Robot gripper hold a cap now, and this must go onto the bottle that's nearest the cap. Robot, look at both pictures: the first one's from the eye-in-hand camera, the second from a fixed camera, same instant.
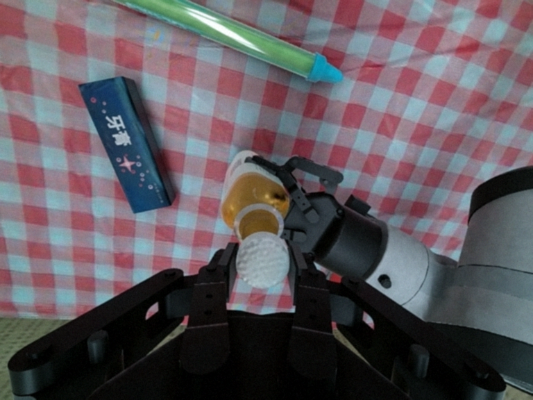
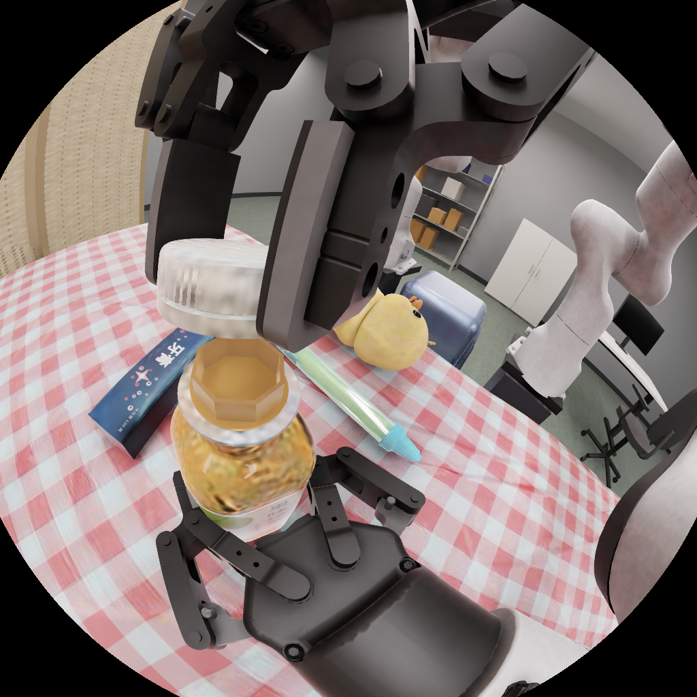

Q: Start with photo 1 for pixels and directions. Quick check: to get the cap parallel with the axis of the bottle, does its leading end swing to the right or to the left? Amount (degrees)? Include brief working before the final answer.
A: Leading end at (263, 255)
10 mm back along its center line: (262, 262)
If it were straight, that would be at (264, 265)
The difference has a component of 1.3 px to the left
At about 1.52 px/mm, that's 1.3 / 1.52 = 0.9 mm
Its rear end leans asin(0.9 / 10) = 5° that way, so its leading end points to the right
=> Left, 5°
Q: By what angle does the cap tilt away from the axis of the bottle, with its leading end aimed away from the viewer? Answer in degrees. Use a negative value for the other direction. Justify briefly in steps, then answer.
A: Leading end at (263, 255)
10 mm back along its center line: (262, 262)
If it were straight, that would be at (264, 265)
The difference has a component of 3.0 px toward the viewer
At about 1.21 px/mm, that's 3.0 / 1.21 = 2.5 mm
Its rear end leans asin(2.5 / 10) = 14° that way, so its leading end points away from the viewer
=> 14
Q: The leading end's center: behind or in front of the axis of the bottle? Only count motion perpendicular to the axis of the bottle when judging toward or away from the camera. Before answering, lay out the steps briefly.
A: Photo 1: leading end at (263, 255), bottle at (260, 234)
Photo 2: leading end at (230, 305), bottle at (238, 364)
Let g be the gap along the axis, d the offset away from photo 1's camera, and s the offset to the right in photo 1
s ≈ -0.7 mm
In photo 1 it looks 15.2 mm out along the axis: 0.53 g + 0.85 d = 15.2
In photo 2 it looks 13.9 mm out along the axis: 0.68 g - 0.62 d - 0.39 s = 13.9
Solving: g = 23.2 mm, d = 3.4 mm
=> Behind
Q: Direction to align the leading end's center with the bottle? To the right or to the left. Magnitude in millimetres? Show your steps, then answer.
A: Leading end at (263, 255), bottle at (260, 234)
Gap along the axis ≈ 23.2 mm
Pushed straight on, it lands at (260, 237)
Its miss has a component of 0.8 px to the left
Scale that way ≈ 1.26 px/mm
Offset = 0.8 / 1.26 = 0.6 mm
=> Right, 0.6 mm
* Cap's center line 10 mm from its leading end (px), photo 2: (236, 263)
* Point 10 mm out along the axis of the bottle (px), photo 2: (239, 339)
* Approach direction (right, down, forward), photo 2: [-0.29, 0.72, 0.63]
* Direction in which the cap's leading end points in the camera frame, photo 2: [-0.26, 0.87, 0.41]
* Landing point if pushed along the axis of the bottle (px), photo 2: (230, 370)
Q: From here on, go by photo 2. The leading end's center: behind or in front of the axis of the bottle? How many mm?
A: In front, 2.5 mm
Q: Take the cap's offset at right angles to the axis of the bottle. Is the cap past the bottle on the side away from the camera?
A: No
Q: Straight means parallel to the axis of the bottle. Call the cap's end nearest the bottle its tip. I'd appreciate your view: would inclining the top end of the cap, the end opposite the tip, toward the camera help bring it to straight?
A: Yes
